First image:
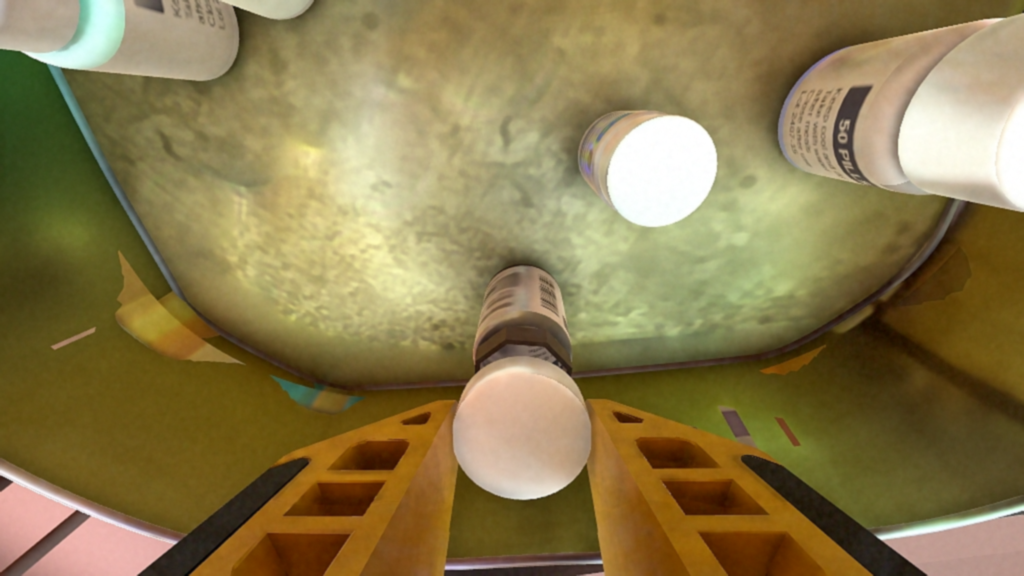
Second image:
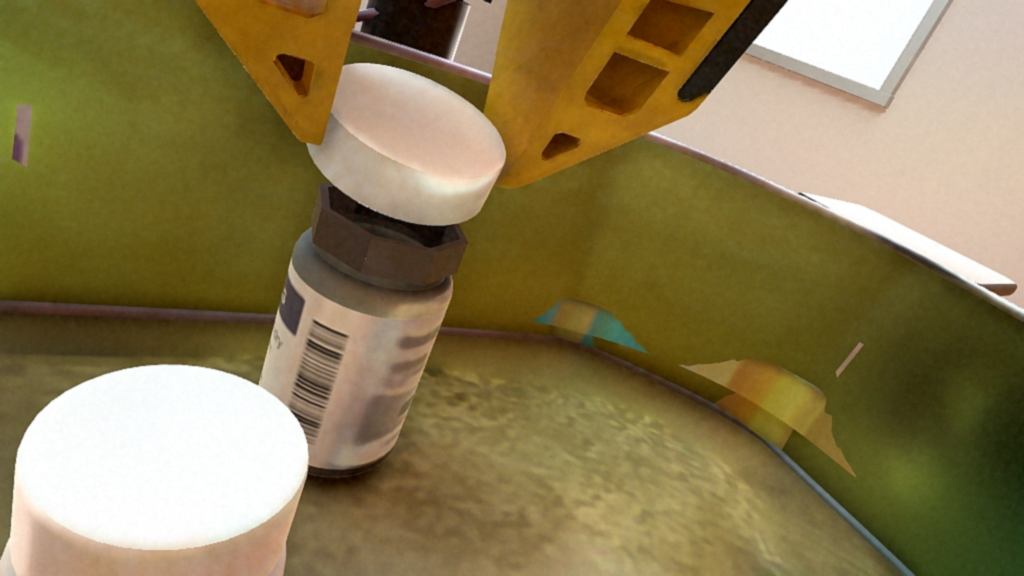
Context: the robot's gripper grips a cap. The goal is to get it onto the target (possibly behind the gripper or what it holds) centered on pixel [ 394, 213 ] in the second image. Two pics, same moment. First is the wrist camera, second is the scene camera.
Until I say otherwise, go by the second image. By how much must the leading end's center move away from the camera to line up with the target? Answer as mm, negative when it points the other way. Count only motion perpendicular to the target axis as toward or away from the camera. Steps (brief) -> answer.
The second image: leading end at (399, 166), target at (394, 213)
The first image: leading end at (521, 415), target at (522, 380)
Let g be the gap along the axis, d the offset away from the second image's camera, and s the offset to the right in the second image
s ≈ -1.7 mm
In the second image it looks 8.4 mm out along the axis: 0.93 g + 0.36 d = 8.4
In the first image it looks 8.8 mm out along the axis: 0.63 g + 0.74 d - 0.23 s = 8.8
Solving: g = 6.9 mm, d = 5.5 mm
Answer: -5.5
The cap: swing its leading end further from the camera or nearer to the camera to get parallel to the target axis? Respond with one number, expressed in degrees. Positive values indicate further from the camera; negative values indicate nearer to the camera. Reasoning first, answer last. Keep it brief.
Leading end at (399, 166)
10 mm back along its center line: (418, 119)
If it were straight, that would be at (416, 113)
The difference has a component of 3.0 px nearer to the camera
At about 1.27 px/mm, that's 3.0 / 1.27 = 2.4 mm
Its rear end leans asin(2.4 / 10) = 14° that way, so its leading end points further from the camera
Answer: -14
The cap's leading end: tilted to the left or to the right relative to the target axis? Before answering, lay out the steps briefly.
Leading end at (399, 166)
10 mm back along its center line: (418, 119)
If it were straight, that would be at (416, 113)
The difference has a component of 3.9 px to the right
At about 5.94 px/mm, that's 3.9 / 5.94 = 0.7 mm
Its rear end leans asin(0.7 / 10) = 4° that way, so its leading end points to the left
Answer: left
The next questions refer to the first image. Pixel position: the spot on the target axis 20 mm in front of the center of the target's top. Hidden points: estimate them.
(521, 439)
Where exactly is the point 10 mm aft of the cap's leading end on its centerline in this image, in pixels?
(521, 438)
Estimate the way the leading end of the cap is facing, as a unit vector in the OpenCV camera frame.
[0.02, -0.19, 0.98]
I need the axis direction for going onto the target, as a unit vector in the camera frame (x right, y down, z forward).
[0.03, -0.43, 0.90]
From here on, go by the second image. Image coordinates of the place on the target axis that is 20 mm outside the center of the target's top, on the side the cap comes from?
(429, 105)
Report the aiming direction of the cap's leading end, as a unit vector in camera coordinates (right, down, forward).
[-0.43, 0.69, 0.58]
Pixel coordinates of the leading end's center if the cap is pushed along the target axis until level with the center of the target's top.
(388, 200)
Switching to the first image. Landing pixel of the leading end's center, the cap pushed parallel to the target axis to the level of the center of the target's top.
(521, 397)
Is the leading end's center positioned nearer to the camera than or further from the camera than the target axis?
further
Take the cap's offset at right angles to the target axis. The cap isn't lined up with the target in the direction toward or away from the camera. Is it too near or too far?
Too far
